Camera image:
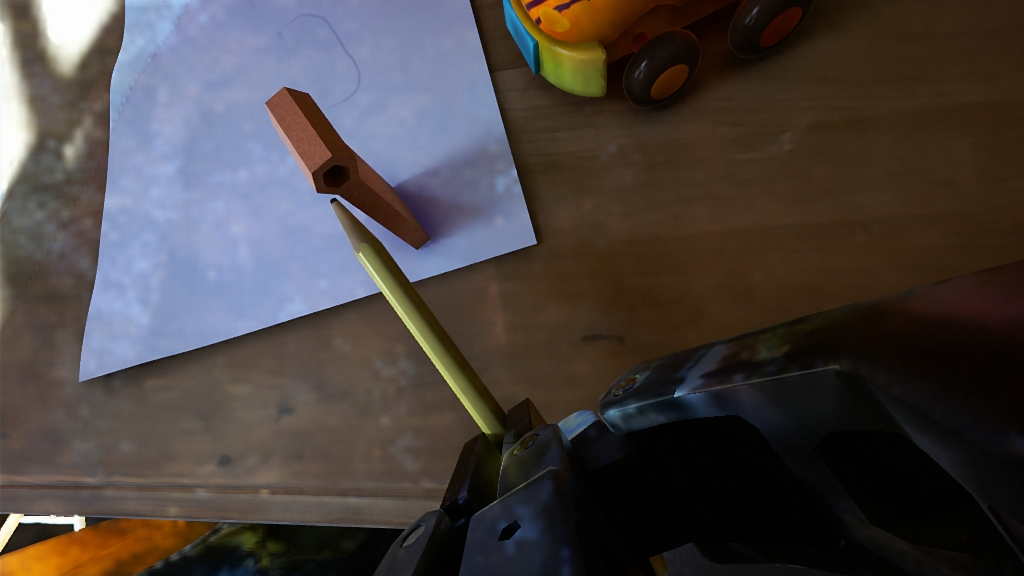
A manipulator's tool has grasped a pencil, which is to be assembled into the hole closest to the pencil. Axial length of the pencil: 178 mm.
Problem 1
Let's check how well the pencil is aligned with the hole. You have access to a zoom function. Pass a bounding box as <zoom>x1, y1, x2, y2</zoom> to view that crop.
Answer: <zoom>250, 130, 410, 290</zoom>
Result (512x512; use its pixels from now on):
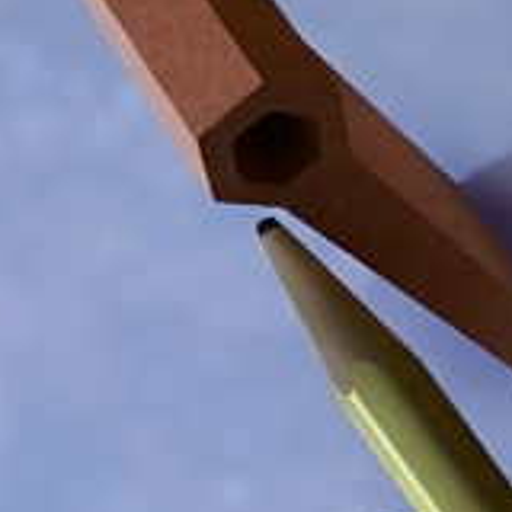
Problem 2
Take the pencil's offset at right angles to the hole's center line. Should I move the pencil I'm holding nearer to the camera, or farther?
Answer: I should move it farther.
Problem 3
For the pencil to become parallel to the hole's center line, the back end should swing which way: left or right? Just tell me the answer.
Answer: left
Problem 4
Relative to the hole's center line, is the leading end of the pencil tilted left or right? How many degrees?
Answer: left, 2 degrees
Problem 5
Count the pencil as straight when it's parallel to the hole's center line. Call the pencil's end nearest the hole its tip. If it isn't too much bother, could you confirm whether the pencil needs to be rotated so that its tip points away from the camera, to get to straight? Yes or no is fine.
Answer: Yes
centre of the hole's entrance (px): [278, 149]
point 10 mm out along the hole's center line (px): [328, 222]
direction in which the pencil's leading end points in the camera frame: [-0.59, -0.80, 0.03]
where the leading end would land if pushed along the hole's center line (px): [214, 147]
